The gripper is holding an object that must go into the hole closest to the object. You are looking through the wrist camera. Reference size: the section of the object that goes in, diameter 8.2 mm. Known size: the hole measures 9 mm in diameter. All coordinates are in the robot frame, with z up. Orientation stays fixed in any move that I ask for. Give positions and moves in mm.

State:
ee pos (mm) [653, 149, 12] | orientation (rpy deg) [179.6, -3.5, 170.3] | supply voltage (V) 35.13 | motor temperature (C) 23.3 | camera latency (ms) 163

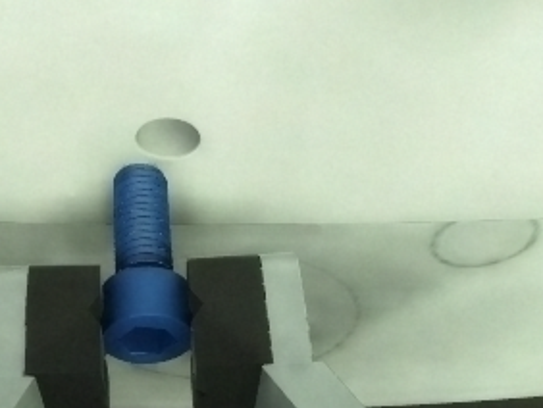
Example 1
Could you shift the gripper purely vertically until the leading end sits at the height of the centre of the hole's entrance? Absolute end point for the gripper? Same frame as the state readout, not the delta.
[653, 149, 11]
